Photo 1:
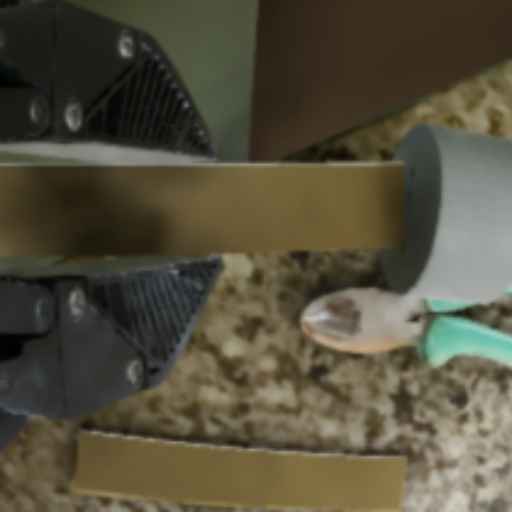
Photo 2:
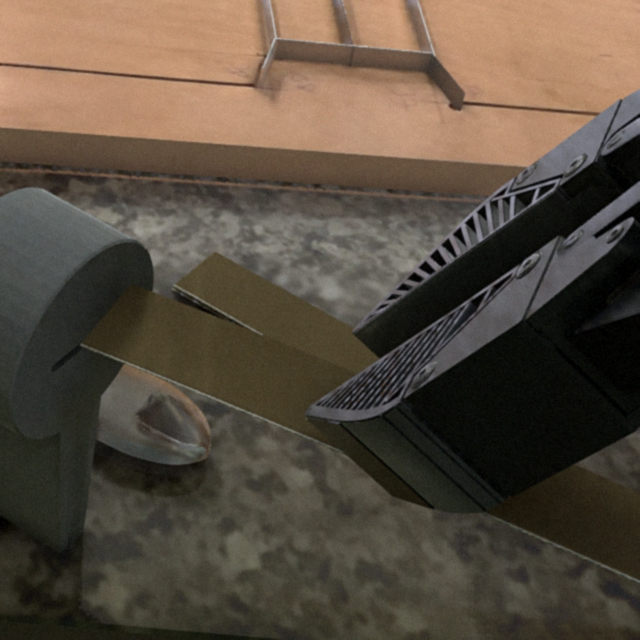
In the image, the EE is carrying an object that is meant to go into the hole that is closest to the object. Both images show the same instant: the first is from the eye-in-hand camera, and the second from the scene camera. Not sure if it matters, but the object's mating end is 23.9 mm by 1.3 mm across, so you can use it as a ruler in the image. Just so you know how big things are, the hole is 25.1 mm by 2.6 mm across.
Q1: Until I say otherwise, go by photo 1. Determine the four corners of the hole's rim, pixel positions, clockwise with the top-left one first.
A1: (411, 168), (414, 167), (403, 250), (400, 250)
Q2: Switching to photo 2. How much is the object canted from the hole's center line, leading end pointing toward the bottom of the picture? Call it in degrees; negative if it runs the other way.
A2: +7
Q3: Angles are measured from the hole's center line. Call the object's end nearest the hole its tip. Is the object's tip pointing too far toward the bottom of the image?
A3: Yes
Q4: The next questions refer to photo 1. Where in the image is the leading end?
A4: (404, 204)
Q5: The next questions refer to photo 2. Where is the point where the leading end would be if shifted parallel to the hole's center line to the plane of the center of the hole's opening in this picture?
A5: (87, 303)
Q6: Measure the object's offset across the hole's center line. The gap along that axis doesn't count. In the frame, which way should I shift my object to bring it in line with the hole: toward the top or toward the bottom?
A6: bottom
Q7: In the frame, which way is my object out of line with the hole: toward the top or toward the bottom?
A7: top
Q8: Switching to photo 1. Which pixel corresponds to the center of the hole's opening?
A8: (407, 208)
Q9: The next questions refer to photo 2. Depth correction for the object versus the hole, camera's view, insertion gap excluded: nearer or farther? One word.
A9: farther
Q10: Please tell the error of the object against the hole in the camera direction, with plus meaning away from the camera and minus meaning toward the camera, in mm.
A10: -10.1 mm
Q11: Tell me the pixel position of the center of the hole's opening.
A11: (86, 341)
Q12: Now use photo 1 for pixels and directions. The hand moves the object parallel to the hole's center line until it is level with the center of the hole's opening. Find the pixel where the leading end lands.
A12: (422, 207)
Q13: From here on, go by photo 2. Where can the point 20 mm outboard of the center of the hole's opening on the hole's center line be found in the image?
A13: (156, 382)
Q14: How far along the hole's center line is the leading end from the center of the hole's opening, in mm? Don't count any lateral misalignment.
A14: 5.5 mm
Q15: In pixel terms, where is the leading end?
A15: (106, 314)
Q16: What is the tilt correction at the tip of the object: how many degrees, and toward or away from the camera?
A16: 6° away from the camera
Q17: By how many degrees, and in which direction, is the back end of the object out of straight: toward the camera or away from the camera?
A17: 6°, away from the camera
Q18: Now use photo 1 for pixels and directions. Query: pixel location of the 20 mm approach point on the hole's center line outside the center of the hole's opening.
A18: (343, 199)
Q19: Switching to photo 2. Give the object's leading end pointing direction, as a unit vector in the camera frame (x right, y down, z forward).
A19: [-0.91, -0.37, 0.18]
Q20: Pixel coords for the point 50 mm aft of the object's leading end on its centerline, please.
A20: (309, 399)
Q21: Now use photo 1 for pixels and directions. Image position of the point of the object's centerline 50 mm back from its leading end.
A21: (227, 208)
